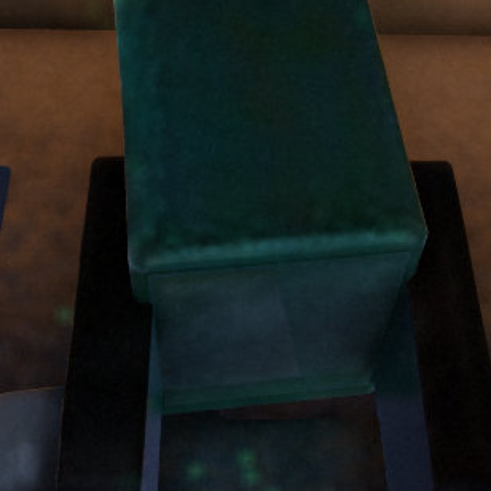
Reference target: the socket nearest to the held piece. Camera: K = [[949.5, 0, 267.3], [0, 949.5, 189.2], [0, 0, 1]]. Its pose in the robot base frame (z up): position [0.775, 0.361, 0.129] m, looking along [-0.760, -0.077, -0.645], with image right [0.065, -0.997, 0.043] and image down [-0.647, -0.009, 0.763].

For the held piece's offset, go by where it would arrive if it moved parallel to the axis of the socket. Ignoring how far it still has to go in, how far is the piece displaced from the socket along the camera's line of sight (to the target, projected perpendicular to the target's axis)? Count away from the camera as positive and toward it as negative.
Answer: -3 mm

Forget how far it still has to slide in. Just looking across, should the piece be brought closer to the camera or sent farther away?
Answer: farther away

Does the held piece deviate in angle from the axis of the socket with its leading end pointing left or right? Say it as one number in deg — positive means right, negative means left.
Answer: +0.2

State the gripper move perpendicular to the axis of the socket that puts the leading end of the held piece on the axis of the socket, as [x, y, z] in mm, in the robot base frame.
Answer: [0.1, -10.4, -1.2]

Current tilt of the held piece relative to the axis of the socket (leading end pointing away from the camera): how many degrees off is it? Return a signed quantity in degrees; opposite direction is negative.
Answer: +5.6

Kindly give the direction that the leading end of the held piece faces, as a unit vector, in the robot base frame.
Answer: [-1.00, -0.03, -0.10]

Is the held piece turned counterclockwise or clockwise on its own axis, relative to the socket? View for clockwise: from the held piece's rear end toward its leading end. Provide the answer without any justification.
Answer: counterclockwise

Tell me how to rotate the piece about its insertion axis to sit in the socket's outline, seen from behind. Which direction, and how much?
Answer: Clockwise, 5.3 degrees

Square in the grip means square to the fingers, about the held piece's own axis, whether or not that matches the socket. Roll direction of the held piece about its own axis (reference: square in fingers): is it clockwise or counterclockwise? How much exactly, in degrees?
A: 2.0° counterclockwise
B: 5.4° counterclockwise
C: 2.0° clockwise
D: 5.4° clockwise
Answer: B

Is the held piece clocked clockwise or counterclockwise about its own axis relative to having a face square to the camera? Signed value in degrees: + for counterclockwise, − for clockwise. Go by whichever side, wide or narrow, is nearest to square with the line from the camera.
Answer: +8.6

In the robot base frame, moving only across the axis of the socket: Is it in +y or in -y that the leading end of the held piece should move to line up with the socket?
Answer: -y

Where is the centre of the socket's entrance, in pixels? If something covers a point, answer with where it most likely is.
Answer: [318, 280]

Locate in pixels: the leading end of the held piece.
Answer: [245, 264]

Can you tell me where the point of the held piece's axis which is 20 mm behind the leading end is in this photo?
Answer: [249, 177]

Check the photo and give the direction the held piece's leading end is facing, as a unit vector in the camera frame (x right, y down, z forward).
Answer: [-0.04, 0.57, 0.82]

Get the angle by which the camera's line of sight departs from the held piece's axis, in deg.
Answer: 30.3°

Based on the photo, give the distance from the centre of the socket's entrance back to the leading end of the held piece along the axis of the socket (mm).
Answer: 5 mm

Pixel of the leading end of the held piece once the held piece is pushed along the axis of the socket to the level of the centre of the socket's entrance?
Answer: [244, 287]

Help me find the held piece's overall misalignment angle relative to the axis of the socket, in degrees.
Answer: 5.6°
